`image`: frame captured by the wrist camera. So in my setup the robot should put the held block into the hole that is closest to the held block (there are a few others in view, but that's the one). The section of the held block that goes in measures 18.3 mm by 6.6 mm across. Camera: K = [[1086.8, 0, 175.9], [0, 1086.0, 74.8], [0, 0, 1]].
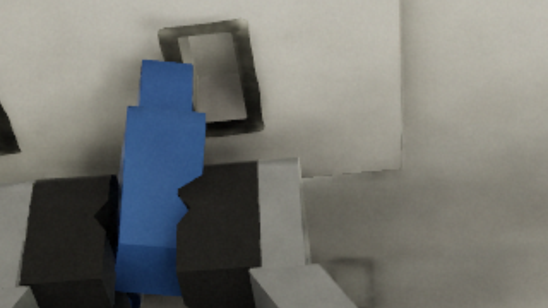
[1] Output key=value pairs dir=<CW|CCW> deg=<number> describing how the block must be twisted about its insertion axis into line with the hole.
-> dir=CCW deg=16.2
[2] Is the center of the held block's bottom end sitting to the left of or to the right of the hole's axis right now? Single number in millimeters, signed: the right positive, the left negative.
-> -7.2
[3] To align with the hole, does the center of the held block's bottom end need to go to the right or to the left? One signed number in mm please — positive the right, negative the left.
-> 7.2
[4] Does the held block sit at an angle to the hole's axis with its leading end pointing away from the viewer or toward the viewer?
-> Away
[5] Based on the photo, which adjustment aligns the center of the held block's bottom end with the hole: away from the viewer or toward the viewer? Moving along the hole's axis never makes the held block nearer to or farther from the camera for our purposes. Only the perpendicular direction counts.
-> Toward
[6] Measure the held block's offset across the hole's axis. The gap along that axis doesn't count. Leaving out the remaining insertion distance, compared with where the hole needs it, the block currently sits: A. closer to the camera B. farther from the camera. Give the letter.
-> B
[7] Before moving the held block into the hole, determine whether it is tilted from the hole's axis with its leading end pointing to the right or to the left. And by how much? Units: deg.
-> 0.5° right
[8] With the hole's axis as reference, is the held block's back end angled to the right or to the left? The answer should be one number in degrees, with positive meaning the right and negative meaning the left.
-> -0.5
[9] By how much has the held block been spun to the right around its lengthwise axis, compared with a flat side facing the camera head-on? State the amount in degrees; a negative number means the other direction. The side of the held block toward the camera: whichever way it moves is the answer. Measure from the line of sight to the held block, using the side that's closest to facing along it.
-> 4.6
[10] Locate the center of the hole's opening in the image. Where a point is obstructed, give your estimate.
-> [213, 82]
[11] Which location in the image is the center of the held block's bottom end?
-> [160, 109]
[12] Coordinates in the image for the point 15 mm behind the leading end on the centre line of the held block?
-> [156, 196]
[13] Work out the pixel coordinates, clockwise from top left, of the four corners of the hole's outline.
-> [175, 37], [231, 31], [248, 122], [197, 127]
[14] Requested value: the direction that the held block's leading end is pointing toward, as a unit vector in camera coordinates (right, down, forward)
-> [0.02, -0.70, 0.71]
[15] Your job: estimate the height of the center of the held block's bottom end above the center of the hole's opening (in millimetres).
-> 4.0
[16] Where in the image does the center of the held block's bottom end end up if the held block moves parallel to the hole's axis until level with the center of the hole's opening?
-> [160, 87]
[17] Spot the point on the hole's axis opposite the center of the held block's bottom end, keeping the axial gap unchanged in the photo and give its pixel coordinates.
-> [214, 104]
